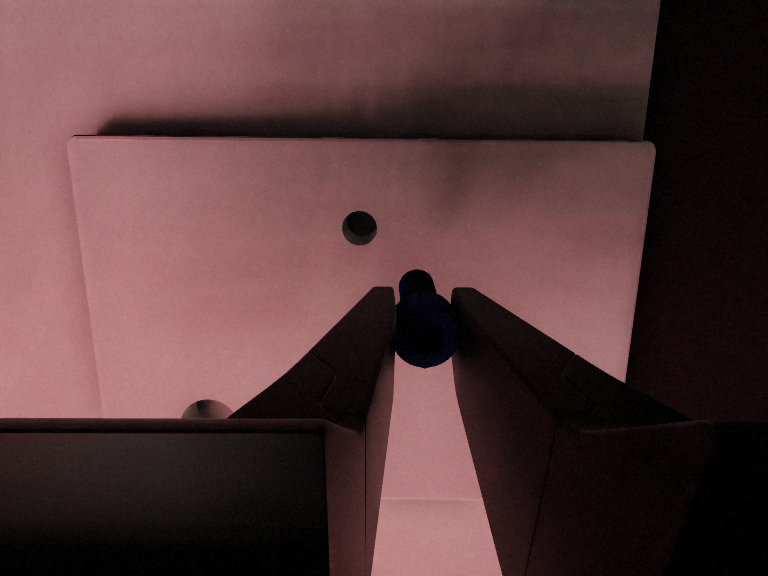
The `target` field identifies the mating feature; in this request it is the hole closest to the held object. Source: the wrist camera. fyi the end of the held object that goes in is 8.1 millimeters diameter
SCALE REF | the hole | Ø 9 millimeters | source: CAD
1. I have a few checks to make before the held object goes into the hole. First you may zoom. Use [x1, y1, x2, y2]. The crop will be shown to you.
[280, 140, 530, 390]
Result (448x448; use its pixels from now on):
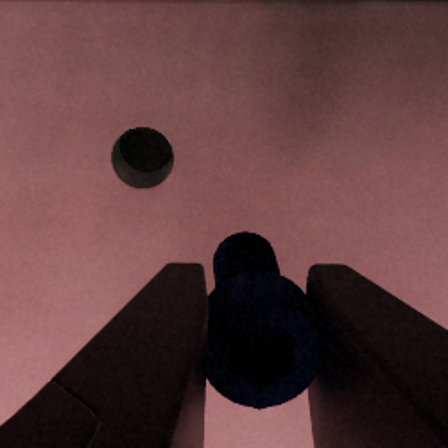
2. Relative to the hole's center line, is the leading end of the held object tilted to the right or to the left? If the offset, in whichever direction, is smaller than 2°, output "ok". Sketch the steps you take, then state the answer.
Leading end at [244, 260]
20 mm back along its center line: [255, 321]
If it were straight, that would be at [253, 307]
The difference has a component of 2.7 px to the right
At about 9.11 px/mm, that's 2.7 / 9.11 = 0.3 mm
Its tail end leans asin(0.3 / 20) = 1° that way, so its leading end points to the left
Final answer: ok
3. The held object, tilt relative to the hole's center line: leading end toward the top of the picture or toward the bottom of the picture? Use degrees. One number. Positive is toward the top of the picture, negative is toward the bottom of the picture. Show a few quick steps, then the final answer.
Leading end at [244, 260]
20 mm back along its center line: [255, 321]
If it were straight, that would be at [253, 307]
The difference has a component of 14.7 px toward the bottom of the picture
At about 8.67 px/mm, that's 14.7 / 8.67 = 1.7 mm
Its tail end leans asin(1.7 / 20) = 5° that way, so its leading end points toward the top of the picture
Final answer: 5
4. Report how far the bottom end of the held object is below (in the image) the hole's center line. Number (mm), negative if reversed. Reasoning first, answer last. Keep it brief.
Leading end at [244, 260], hole at [142, 157]
Gap along the axis ≈ 21.0 mm
Pushed straight in, it lands at [236, 224]
Its miss has a component of 66.2 px toward the bottom of the picture
Scale that way ≈ 6.65 px/mm
Offset = 66.2 / 6.65 = 10.0 mm
Final answer: 10.0
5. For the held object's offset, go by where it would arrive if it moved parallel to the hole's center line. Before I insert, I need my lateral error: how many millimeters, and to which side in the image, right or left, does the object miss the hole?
13.9 mm, right
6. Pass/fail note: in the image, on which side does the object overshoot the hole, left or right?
Right
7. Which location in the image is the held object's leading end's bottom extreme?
[243, 289]
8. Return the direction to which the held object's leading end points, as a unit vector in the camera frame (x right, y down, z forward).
[-0.01, -0.34, 0.94]
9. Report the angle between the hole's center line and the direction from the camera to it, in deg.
9
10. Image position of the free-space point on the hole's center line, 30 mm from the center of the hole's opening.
[130, 197]
